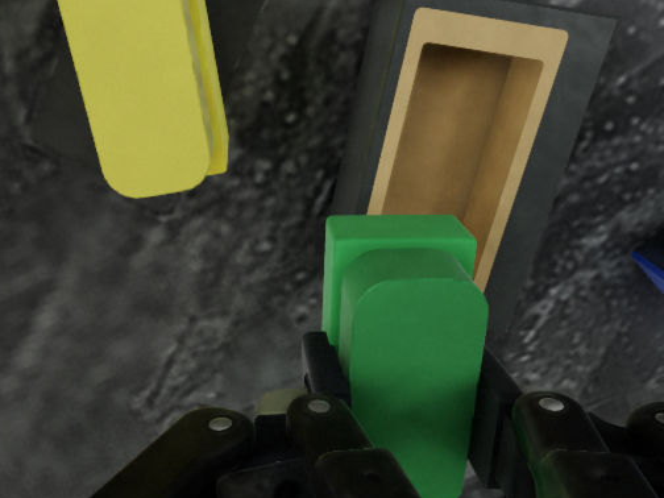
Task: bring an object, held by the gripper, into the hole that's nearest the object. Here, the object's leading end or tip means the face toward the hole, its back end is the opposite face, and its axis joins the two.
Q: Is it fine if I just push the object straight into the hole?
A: Not yet. Turn the object 9.1° clockwise, as seen from its back end. Move the object 20.8 mm right and 34.5 mm up in the image. Then push it straight in.
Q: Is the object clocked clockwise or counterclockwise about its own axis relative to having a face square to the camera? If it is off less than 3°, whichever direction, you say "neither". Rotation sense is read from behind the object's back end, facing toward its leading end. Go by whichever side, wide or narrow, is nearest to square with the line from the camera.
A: Clockwise
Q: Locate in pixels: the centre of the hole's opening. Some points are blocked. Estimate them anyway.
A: [450, 172]
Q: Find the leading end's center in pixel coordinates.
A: [381, 330]
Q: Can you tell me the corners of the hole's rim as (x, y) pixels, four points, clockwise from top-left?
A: [423, 41], [545, 60], [472, 284], [367, 269]
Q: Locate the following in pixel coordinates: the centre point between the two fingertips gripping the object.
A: [385, 365]
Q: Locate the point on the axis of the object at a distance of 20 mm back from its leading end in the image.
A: [397, 369]
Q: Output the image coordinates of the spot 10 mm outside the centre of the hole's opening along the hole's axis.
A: [460, 182]
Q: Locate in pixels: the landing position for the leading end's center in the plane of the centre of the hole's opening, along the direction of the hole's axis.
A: [364, 286]
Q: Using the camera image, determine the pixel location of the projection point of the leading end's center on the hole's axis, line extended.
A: [482, 203]
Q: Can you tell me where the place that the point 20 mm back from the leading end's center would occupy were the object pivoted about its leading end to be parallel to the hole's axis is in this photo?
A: [397, 372]
